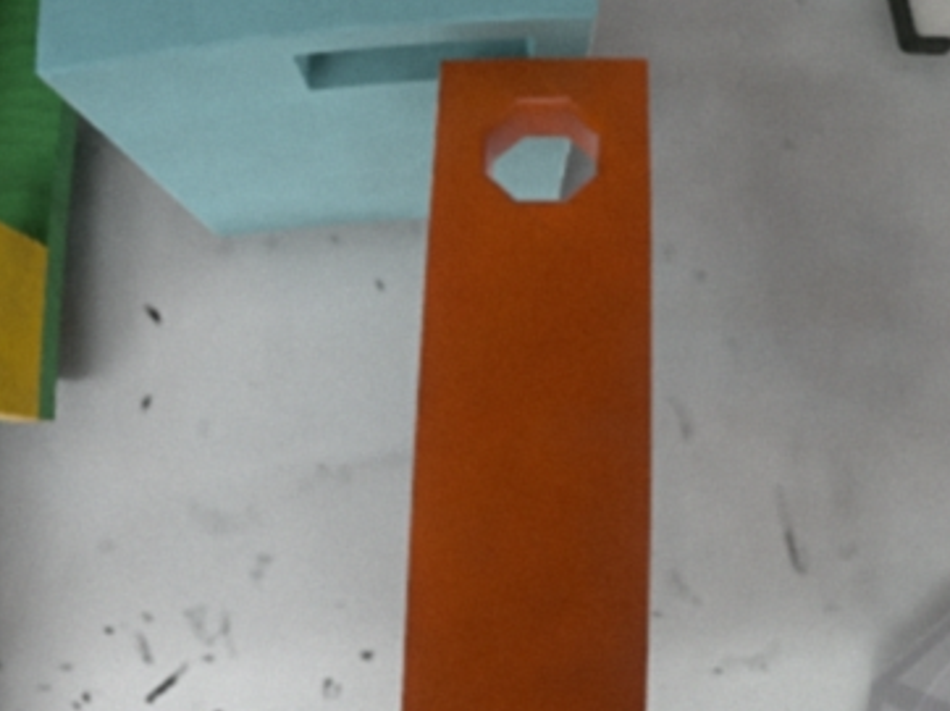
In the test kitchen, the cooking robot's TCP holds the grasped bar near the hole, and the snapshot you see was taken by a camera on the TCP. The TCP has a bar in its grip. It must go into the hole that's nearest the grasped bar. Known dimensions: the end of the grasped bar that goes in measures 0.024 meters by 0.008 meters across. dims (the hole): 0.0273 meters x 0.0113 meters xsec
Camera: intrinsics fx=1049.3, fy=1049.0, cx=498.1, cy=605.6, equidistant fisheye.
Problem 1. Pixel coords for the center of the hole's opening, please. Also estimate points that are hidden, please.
(416, 63)

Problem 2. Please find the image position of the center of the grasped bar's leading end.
(545, 75)

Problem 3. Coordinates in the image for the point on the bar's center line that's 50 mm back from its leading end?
(533, 480)

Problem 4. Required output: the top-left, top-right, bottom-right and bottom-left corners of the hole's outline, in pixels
(292, 55), (534, 37), (531, 74), (309, 90)

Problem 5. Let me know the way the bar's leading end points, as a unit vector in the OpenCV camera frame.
[0.04, -0.99, 0.11]

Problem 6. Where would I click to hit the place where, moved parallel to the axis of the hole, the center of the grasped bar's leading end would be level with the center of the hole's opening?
(544, 61)

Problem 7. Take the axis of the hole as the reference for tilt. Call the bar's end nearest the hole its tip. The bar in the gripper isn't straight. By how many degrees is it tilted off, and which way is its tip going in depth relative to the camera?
12.4°, tip away from the camera

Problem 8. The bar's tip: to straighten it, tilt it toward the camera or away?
Toward, by 12.4°.

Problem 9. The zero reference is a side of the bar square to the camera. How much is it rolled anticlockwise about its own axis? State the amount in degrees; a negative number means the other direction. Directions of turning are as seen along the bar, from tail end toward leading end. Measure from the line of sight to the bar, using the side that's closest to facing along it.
3.9

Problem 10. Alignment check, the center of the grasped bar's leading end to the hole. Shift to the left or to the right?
left

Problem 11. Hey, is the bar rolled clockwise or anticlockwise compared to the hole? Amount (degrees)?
anticlockwise, 5.4°

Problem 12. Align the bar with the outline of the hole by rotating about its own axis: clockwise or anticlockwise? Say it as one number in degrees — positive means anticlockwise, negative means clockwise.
-5.4

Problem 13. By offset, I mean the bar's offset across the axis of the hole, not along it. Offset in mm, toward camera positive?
-2 mm

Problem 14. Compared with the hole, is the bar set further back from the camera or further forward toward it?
Further back
